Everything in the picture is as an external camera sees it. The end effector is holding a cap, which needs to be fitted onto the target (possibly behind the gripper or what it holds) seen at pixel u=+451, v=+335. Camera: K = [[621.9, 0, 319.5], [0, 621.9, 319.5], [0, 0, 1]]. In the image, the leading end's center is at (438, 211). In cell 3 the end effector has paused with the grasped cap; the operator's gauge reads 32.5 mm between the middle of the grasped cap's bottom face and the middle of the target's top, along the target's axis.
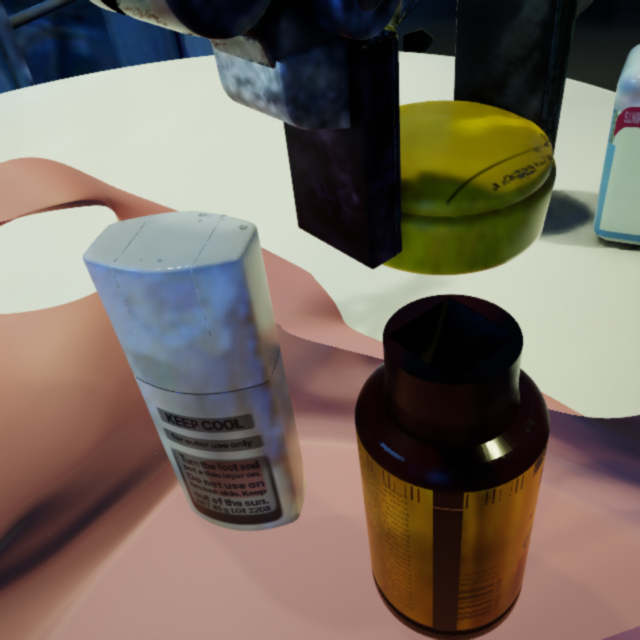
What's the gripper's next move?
Tilt the cap's top 2 degrees left and 4 degrees to the far side, pivoting on its leading end. Shift the cap 3 mm right. Then push it straight on.
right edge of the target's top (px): (523, 337)
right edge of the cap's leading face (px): (543, 213)
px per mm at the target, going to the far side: 2.8
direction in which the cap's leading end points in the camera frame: [0.08, 0.73, 0.68]
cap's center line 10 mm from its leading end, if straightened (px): (438, 165)
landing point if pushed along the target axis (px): (437, 335)
